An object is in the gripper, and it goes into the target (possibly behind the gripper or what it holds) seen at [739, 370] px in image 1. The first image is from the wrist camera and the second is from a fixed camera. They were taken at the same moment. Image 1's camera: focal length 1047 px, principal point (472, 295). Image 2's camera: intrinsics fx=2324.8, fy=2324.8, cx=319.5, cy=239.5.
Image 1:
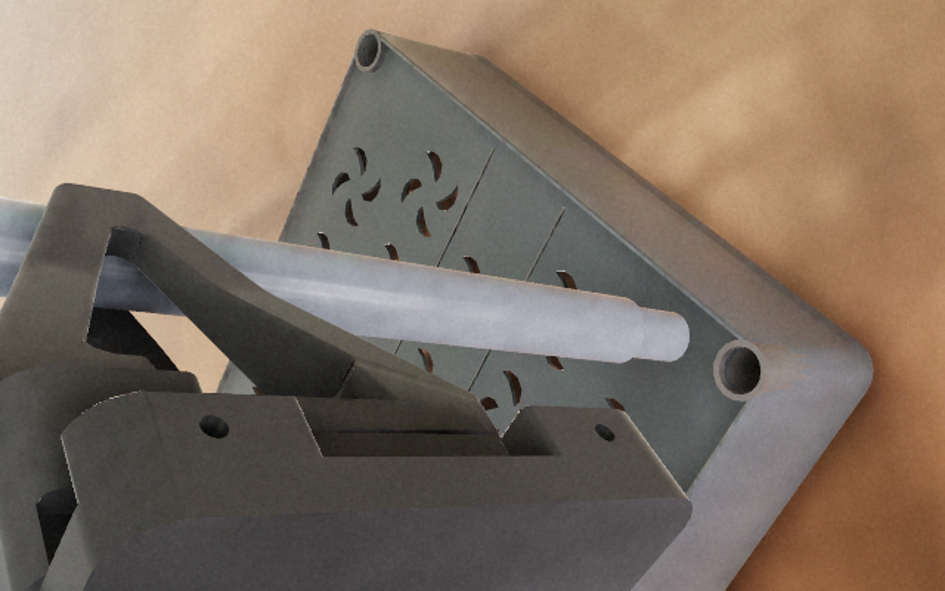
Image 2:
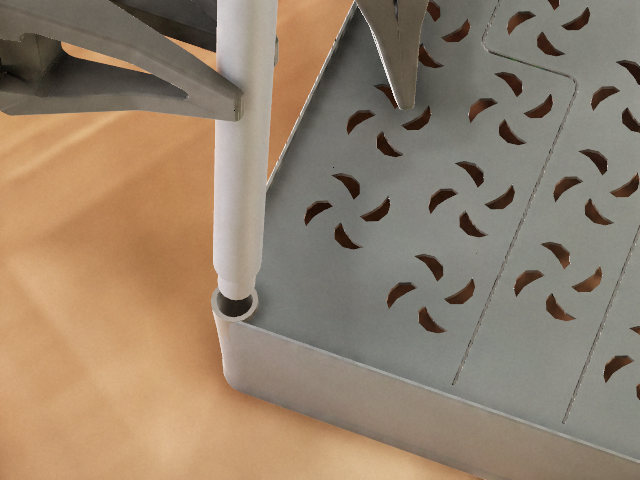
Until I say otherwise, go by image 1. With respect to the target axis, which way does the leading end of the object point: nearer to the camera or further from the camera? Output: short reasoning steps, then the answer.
If it were straight, the object would be seen about 36° from end-on
It's seen about 42° from end-on
Its rear end leans 42 - 36 = 6° further from the camera, so its leading end points nearer to the camera
=> nearer
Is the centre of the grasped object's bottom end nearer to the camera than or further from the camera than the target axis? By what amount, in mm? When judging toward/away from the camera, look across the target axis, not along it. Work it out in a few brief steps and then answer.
Image 1: leading end at (670, 336), target at (739, 370)
Image 2: leading end at (236, 283), target at (234, 300)
Let g be the gap along the axis, d the offset away from image 1's camera, and s the offset downward in image 1
s ≈ -8.5 mm
In image 1 it looks 16.8 mm out along the axis: 0.53 g + 0.85 d + 0.02 s = 16.8
In image 2 it looks 1.9 mm across the axis (right is positive): 1.0 d - 0.02 s = 1.9
Solving: g = 29.2 mm, d = 1.7 mm
=> 1.7 mm further
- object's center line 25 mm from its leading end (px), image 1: (599, 327)
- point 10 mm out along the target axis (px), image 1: (718, 370)
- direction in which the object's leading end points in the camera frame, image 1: [0.79, 0.11, 0.61]
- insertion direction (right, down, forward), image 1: [0.72, 0.04, 0.69]
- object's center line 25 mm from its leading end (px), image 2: (237, 252)
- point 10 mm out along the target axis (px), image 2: (231, 287)
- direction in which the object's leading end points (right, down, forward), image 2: [-0.05, 0.42, 0.91]
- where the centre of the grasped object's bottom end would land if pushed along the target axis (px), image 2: (244, 320)
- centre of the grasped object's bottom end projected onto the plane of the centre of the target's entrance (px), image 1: (733, 338)
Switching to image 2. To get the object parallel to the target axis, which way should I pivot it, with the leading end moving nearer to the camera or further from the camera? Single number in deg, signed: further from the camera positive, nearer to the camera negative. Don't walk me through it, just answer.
-4
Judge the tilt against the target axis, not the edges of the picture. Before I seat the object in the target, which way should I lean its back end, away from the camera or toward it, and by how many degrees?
Away from the camera, by 4 degrees.
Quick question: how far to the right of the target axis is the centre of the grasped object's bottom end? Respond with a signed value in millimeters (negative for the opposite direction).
1.9
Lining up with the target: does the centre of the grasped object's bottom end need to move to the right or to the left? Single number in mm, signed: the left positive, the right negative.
1.9
